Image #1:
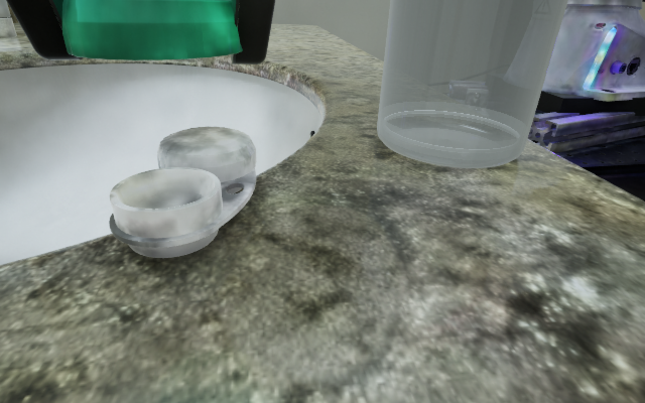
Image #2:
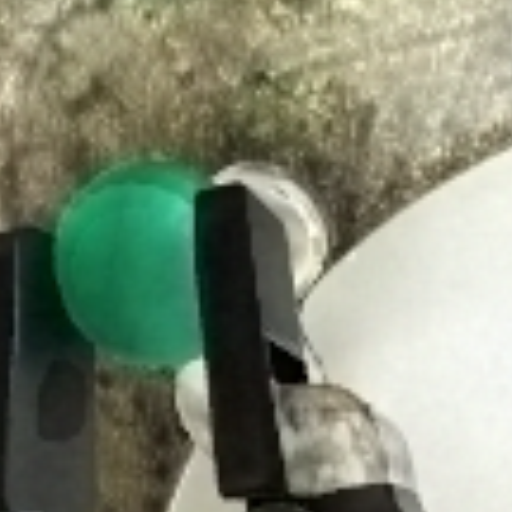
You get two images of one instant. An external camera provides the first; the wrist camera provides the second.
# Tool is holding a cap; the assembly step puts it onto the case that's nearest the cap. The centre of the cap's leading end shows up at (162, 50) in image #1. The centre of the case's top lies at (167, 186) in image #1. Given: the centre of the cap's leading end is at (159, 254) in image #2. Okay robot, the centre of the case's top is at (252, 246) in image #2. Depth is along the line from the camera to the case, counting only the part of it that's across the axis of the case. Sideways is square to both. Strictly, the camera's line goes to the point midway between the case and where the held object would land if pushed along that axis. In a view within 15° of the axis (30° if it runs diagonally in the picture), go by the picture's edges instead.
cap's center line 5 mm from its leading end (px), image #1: (157, 23)
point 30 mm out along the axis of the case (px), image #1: (148, 65)
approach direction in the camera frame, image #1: [-0.04, 0.89, 0.46]
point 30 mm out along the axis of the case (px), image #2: (212, 308)
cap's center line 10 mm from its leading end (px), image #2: (138, 279)
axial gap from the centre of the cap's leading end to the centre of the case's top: 35 mm
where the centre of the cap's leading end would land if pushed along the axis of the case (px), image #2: (215, 193)
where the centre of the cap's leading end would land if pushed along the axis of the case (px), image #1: (183, 205)

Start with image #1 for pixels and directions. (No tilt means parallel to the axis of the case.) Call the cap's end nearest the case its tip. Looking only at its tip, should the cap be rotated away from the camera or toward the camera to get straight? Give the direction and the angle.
Away from the camera, 2°

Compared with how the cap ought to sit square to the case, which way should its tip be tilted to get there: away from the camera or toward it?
Away from the camera

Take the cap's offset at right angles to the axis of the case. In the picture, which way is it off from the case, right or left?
right

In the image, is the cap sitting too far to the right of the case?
Yes

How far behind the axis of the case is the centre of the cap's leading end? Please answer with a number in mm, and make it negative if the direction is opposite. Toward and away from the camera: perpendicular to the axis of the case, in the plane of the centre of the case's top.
-12

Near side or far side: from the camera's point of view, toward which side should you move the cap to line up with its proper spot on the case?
Far side
